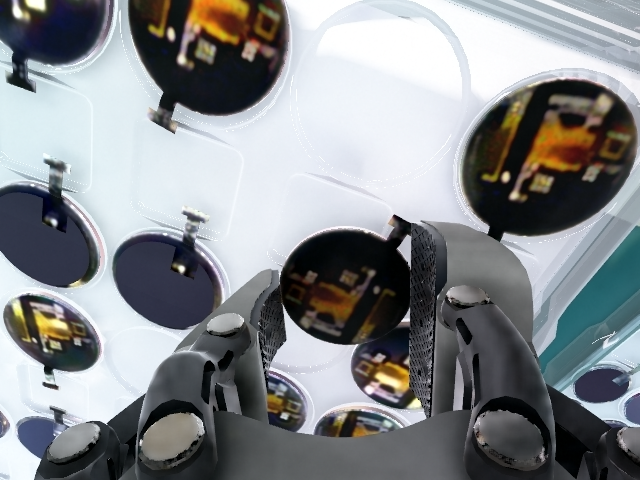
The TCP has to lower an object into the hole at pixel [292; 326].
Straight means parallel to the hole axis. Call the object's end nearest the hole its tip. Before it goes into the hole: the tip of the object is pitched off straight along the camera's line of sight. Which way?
Away from the lens
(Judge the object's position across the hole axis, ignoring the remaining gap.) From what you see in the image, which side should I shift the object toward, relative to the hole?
The left
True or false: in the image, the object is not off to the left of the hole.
True
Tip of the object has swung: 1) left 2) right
1
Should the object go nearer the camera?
No
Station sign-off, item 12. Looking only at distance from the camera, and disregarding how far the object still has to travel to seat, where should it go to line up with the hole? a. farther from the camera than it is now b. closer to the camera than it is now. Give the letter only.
a
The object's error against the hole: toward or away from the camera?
Toward
